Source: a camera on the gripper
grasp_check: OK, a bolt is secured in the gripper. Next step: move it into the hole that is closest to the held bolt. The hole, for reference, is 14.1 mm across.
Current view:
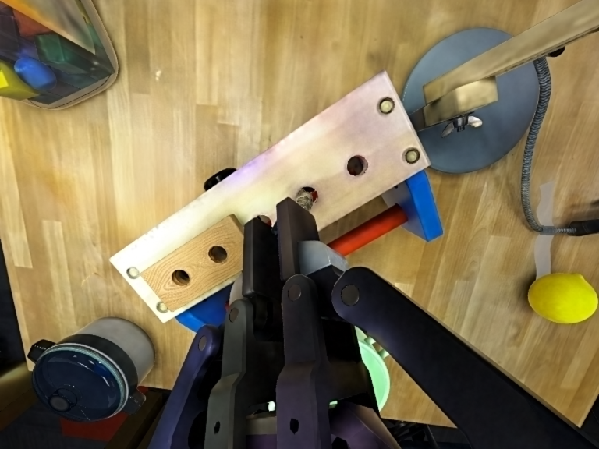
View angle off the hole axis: 5.5°
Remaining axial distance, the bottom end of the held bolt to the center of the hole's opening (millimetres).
Hard to tell when looking along the axis: probably 0 to 11 mm. A look from the side would help.
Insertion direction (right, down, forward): [0.04, -0.22, 0.97]
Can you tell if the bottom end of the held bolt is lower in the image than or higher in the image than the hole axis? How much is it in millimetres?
Higher, 0.3 mm
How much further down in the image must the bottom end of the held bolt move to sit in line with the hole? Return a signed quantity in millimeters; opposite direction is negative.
0.3
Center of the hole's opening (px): (307, 196)
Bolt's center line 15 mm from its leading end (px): (302, 205)
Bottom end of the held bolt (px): (306, 196)
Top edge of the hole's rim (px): (307, 186)
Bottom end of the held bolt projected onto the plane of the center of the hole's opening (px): (306, 196)
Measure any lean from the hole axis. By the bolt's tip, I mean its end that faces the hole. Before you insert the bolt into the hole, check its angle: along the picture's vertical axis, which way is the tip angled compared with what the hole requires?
Up
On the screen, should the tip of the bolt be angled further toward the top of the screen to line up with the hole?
No
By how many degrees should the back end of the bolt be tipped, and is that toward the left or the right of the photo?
10.0°, toward the right.
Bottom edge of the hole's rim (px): (307, 206)
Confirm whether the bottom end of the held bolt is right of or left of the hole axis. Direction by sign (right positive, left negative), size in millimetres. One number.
-0.6
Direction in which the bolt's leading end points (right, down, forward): [0.21, -0.49, 0.85]
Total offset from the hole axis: 0.7 mm
